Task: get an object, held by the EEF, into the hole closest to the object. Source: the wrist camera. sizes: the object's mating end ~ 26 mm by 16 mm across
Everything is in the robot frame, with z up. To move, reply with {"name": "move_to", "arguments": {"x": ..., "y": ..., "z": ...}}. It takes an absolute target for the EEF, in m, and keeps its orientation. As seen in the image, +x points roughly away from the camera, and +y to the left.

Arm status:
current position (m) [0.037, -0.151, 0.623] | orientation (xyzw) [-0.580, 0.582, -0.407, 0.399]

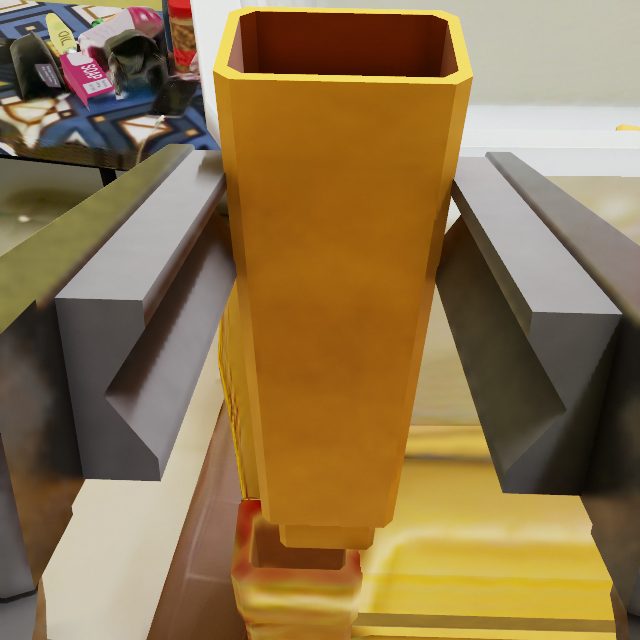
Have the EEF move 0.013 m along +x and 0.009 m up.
{"name": "move_to", "arguments": {"x": 0.050, "y": -0.151, "z": 0.632}}
